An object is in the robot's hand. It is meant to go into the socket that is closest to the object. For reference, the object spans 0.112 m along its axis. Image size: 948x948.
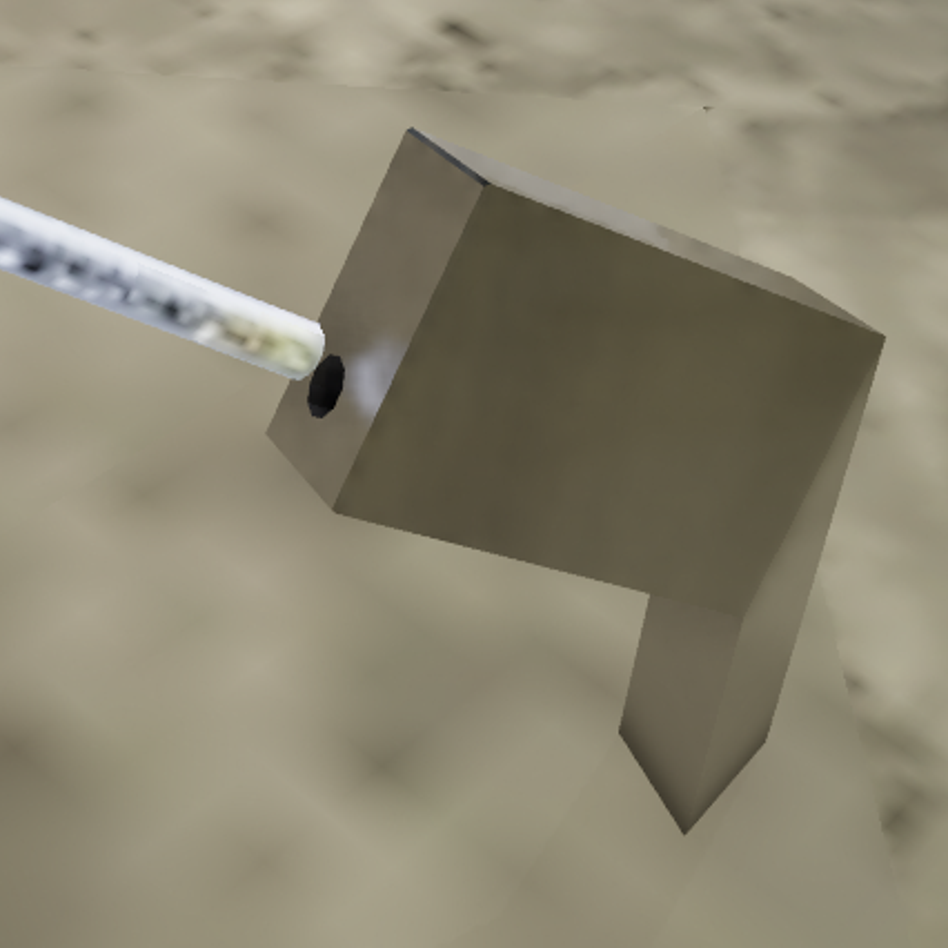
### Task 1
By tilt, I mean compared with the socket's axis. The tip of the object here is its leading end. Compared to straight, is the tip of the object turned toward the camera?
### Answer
No

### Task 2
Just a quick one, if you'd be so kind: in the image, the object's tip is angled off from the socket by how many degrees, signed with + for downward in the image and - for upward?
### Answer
+3°

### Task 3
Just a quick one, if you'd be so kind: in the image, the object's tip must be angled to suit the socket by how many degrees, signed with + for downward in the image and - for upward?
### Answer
-3°

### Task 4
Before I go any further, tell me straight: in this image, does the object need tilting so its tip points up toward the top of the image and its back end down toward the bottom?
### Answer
Yes

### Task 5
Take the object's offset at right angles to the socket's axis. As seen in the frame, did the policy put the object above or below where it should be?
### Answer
Above

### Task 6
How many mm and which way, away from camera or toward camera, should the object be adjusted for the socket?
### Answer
3.0 mm away from the camera.

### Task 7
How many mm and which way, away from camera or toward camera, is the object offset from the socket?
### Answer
3.0 mm toward the camera.

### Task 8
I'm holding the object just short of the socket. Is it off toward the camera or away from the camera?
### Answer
It's off toward the camera.
